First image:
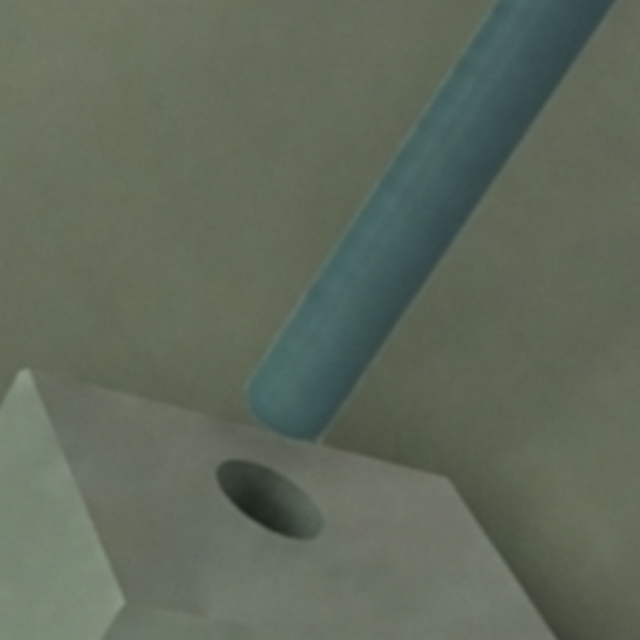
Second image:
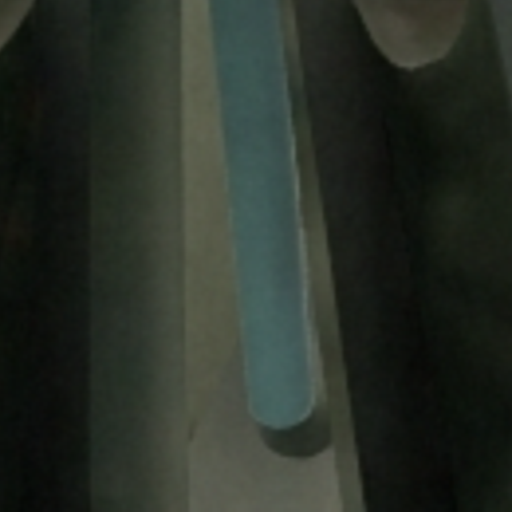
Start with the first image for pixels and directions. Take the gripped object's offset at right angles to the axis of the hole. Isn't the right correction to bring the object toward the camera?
No
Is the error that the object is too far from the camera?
No
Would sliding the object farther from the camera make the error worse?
No
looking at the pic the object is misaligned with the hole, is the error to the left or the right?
to the left
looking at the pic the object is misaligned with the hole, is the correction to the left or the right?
to the right
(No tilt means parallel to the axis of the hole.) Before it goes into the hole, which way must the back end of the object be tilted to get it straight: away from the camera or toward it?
The back end must be tilted 3° toward the camera.
